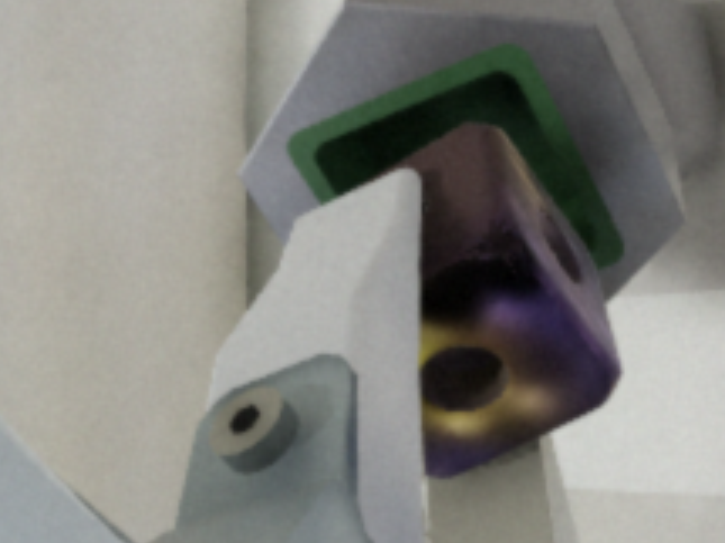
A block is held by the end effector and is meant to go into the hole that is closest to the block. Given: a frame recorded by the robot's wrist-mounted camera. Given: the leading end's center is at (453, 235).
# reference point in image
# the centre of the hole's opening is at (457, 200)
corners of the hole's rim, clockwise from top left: (307, 149), (509, 64), (603, 249), (413, 314)
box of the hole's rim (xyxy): [307, 64, 603, 314]
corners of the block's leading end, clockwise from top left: (307, 212), (485, 105), (593, 255), (425, 345)
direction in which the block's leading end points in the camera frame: [-0.04, -0.49, 0.87]
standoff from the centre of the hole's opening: 1.00 cm
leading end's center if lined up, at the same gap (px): (449, 233)
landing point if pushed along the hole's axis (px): (460, 202)
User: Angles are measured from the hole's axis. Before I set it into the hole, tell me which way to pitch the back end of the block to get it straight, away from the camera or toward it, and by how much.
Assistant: Away from the camera by 2°
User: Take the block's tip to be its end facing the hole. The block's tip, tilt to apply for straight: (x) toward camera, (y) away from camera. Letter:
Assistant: x
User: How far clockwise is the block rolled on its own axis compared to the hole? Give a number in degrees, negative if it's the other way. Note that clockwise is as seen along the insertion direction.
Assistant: -6
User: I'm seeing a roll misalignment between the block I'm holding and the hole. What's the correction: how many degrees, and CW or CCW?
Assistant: 6° CW
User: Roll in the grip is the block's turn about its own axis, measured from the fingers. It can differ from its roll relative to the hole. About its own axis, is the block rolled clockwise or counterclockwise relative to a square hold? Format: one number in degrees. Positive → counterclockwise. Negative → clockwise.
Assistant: 6
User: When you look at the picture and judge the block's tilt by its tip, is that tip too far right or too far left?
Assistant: The tip is too far left.
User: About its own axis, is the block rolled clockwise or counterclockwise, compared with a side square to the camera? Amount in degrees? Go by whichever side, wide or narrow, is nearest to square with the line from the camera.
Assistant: counterclockwise, 30°
